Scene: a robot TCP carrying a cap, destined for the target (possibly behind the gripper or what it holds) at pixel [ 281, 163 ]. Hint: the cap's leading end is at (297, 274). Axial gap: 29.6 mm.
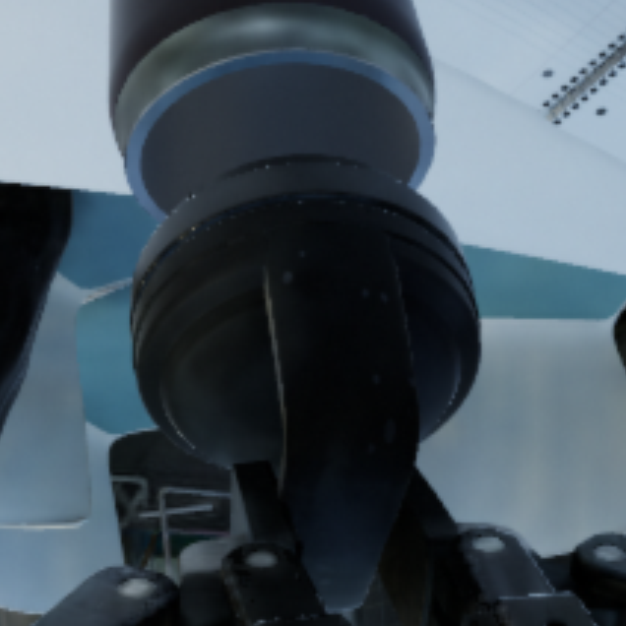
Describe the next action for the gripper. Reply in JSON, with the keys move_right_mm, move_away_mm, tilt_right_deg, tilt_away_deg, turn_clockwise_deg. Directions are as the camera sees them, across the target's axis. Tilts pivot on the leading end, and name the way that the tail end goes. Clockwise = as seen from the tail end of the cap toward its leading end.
{"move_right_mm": -0.3, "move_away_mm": -5.5, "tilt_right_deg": -1, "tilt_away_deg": 14, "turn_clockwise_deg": 0}
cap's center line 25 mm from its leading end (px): (307, 353)
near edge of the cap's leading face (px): (281, 155)
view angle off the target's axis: 50.4 degrees
